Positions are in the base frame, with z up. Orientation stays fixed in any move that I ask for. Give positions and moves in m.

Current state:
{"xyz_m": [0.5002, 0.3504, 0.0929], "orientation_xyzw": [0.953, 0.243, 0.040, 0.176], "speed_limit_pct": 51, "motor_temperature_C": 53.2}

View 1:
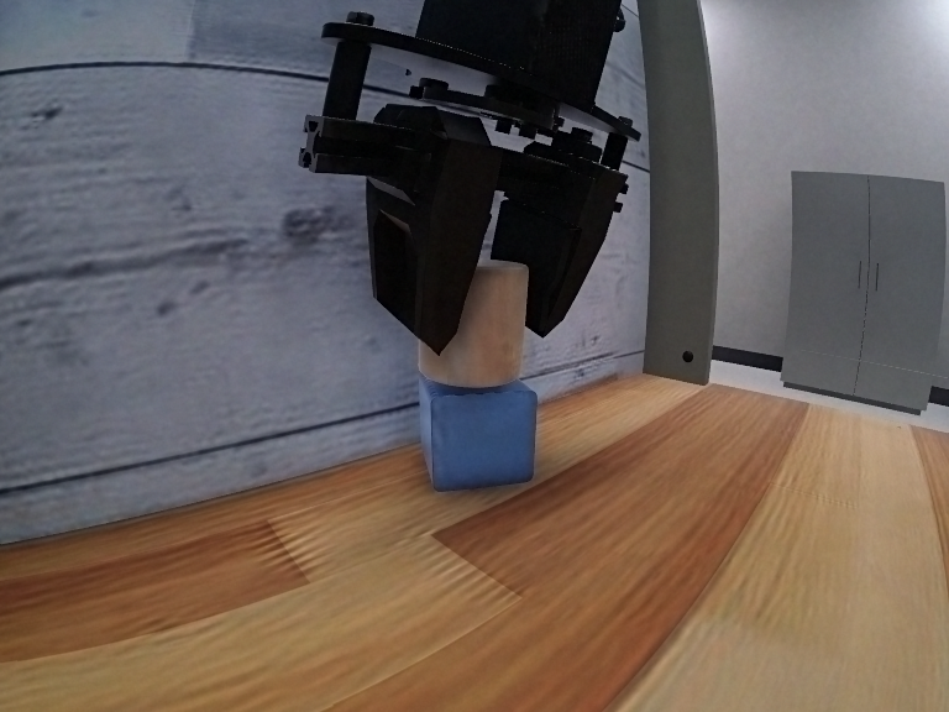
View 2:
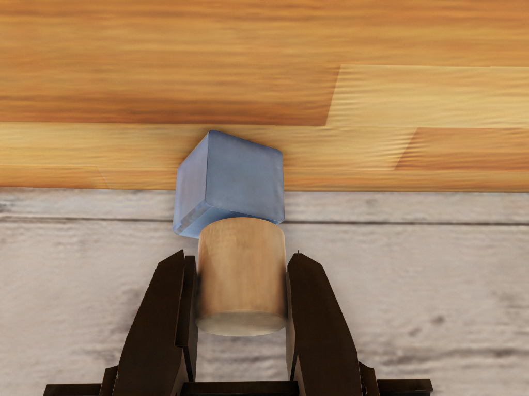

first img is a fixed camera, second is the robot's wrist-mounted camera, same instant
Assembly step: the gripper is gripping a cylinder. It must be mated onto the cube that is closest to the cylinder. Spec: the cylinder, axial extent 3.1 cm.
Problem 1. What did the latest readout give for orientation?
[0.953, 0.243, 0.040, 0.176]
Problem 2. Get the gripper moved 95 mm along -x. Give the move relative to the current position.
[-0.0950, 0.0000, 0.0000]
